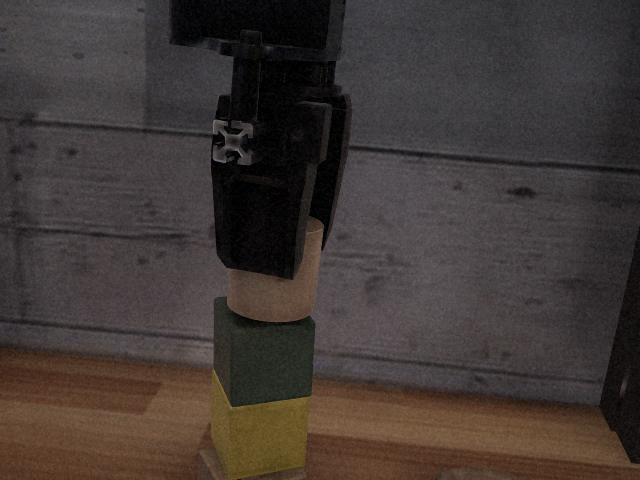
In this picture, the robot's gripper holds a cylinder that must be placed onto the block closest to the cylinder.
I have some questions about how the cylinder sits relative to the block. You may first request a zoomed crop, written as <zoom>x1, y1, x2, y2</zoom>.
<zoom>180, 250, 370, 440</zoom>
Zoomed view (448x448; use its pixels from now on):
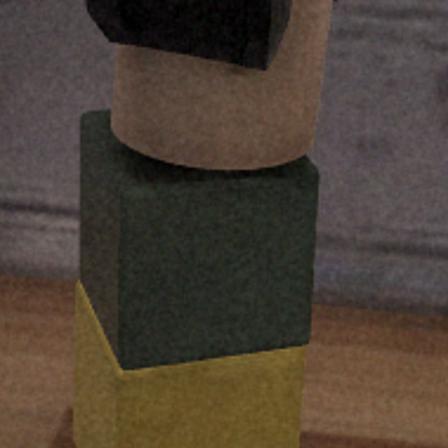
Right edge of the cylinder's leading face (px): [316, 137]
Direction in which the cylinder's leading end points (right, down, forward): [-0.11, 0.96, 0.27]
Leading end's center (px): [213, 129]

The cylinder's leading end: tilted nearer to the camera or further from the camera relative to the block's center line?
Nearer

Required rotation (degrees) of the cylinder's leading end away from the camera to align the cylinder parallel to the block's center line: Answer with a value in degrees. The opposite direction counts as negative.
3
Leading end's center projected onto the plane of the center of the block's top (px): [212, 153]

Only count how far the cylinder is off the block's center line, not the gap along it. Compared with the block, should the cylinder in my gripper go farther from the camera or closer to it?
It should go farther from the camera.
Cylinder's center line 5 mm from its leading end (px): [216, 95]

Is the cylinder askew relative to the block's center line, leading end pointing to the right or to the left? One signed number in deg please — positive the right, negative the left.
-3

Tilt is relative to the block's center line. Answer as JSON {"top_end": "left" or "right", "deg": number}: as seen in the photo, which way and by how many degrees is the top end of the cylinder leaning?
{"top_end": "right", "deg": 3}
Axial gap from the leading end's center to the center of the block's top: 4 mm
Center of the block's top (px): [197, 137]
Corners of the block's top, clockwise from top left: [78, 108], [262, 92], [322, 168], [121, 189]
